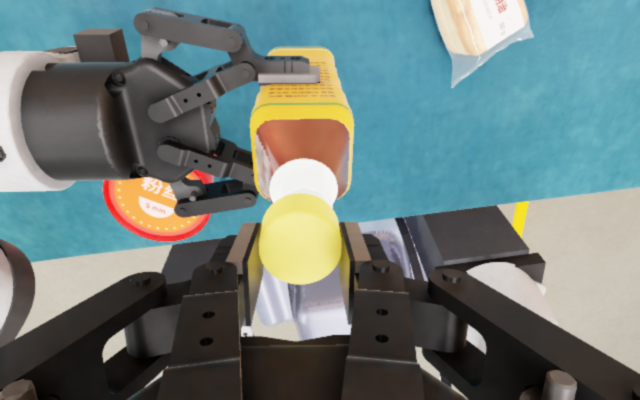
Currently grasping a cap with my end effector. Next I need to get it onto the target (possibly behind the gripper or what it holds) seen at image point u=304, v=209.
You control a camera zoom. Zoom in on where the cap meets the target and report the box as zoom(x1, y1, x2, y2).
zoom(230, 120, 390, 280)
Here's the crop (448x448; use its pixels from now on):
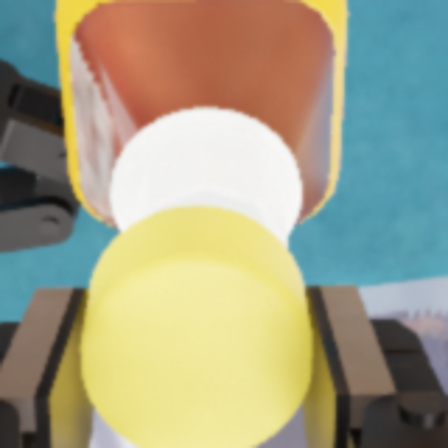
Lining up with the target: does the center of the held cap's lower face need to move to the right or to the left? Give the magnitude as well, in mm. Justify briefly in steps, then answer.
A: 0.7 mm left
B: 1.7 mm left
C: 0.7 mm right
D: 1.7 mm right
Leading end at (197, 305), target at (207, 251)
Gap along the axis ≈ 20.3 mm
Pushed straight on, it lands at (196, 229)
Its miss has a component of 10.8 px to the left
Scale that way ≈ 6.31 px/mm
Offset = 10.8 / 6.31 = 1.7 mm
Final answer: D
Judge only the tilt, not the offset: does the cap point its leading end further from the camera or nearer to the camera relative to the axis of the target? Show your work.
If it were straight, the cap would be seen about 36° from end-on
It's seen about 26° from end-on
Its tail end leans 36 - 26 = 10° nearer to the camera, so its leading end points further from the camera
Final answer: further
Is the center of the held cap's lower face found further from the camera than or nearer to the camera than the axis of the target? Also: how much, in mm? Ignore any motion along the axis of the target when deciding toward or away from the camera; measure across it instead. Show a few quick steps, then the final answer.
Leading end at (197, 305), target at (207, 251)
Gap along the axis ≈ 20.3 mm
Pushed straight on, it lands at (196, 229)
Its miss has a component of 21.3 px nearer to the camera
Scale that way ≈ 5.3 px/mm
Offset = 21.3 / 5.3 = 4.0 mm
Final answer: 4.0 mm nearer
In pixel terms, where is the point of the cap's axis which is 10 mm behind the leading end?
(197, 338)
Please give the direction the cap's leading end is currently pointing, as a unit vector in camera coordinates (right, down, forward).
[-0.05, -0.37, 0.93]
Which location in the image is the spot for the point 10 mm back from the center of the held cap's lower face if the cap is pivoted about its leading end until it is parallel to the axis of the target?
(197, 349)
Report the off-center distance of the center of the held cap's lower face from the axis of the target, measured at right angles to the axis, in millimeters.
4.4
